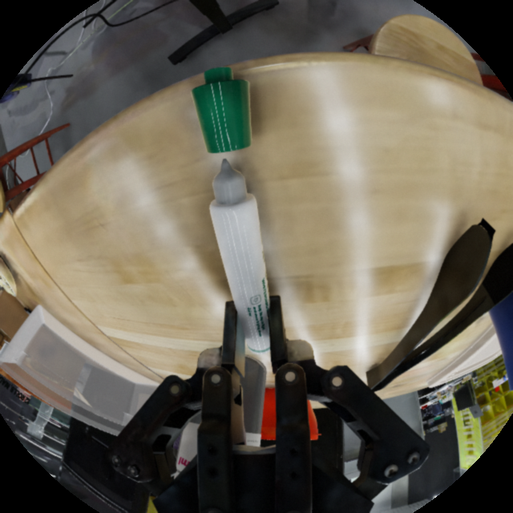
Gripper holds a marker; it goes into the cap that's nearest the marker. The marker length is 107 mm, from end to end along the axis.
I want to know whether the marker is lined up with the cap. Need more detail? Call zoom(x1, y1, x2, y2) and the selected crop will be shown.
zoom(150, 110, 320, 280)
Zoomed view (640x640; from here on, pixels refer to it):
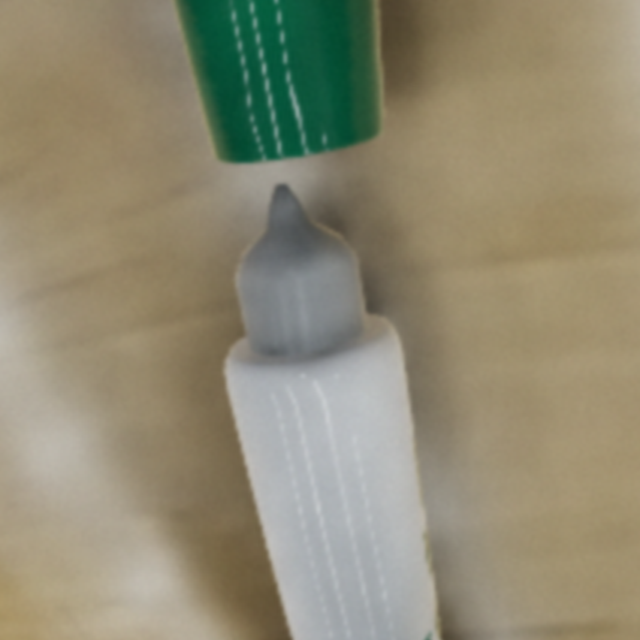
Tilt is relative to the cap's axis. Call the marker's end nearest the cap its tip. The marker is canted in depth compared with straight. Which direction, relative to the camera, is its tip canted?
Away from the camera
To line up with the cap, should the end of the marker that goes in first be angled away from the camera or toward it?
toward
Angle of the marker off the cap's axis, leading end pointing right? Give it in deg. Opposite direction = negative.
0
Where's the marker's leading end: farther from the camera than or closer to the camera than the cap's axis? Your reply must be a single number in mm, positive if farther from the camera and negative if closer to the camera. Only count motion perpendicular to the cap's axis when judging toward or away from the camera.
1.8
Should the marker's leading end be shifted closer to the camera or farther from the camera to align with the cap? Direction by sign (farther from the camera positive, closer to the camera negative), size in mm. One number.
-1.8
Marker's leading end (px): (280,184)
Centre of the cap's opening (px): (299,143)
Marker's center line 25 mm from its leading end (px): (325,426)
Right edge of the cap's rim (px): (376,131)
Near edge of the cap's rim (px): (302,155)
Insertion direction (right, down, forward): [-0.11, -0.76, -0.64]
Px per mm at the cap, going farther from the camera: 1.7
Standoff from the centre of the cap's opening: 3.9 mm
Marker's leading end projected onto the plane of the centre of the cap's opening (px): (273,144)
